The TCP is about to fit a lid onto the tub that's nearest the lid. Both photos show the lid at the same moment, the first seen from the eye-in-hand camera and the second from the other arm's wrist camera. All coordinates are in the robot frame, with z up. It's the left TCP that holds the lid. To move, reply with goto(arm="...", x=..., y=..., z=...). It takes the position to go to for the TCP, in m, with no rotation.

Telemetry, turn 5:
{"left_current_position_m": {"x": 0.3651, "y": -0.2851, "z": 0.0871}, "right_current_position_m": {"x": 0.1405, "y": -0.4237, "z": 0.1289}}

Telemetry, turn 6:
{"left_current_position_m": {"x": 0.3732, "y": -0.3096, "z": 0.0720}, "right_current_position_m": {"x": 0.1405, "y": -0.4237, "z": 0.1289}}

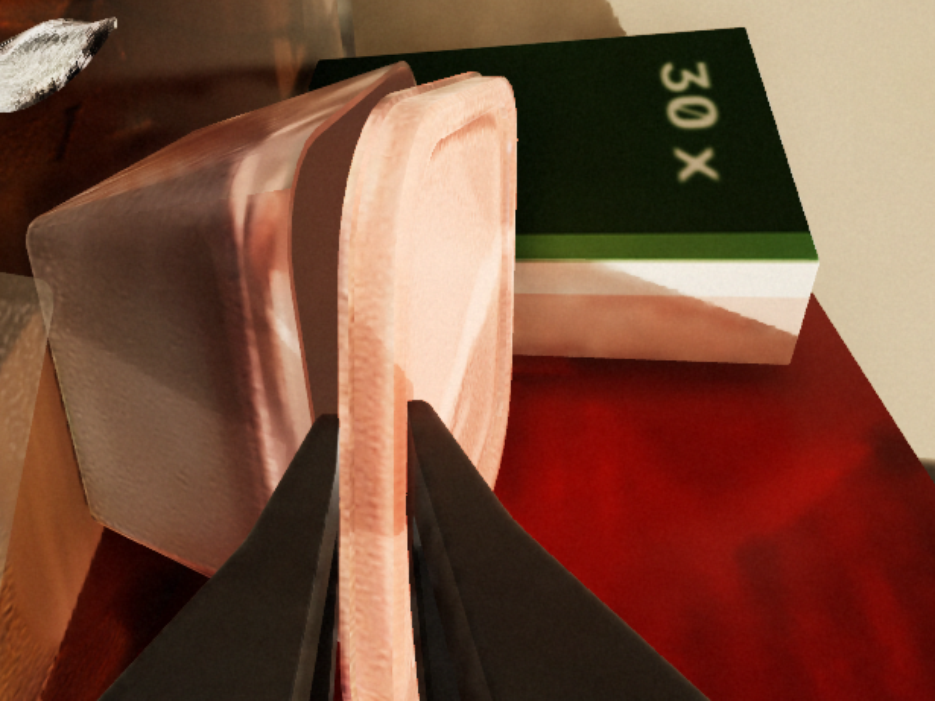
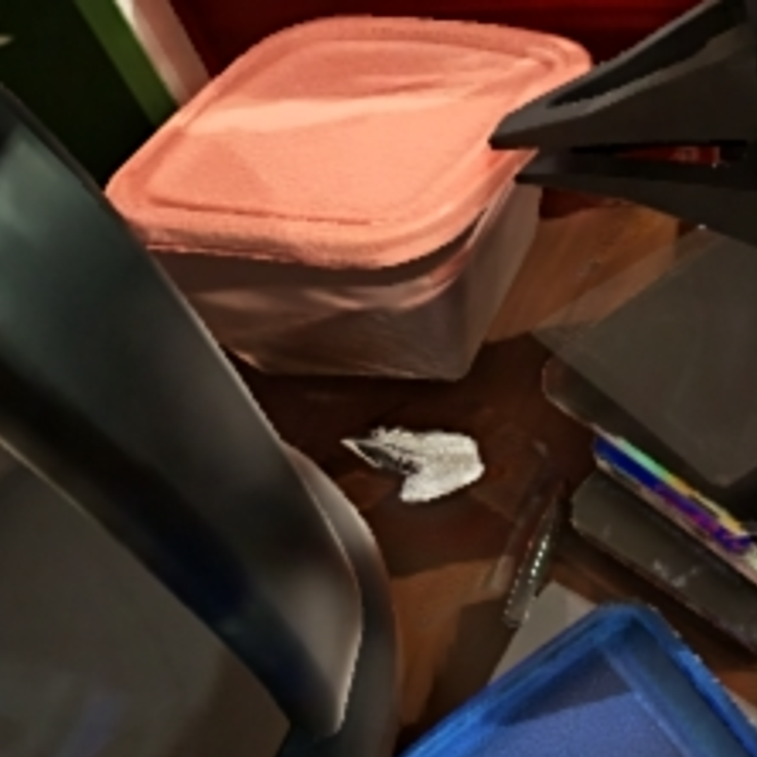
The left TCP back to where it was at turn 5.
goto(arm="left", x=0.3651, y=-0.2851, z=0.0871)
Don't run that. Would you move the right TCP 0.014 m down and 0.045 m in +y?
goto(arm="right", x=0.1405, y=-0.3787, z=0.1149)
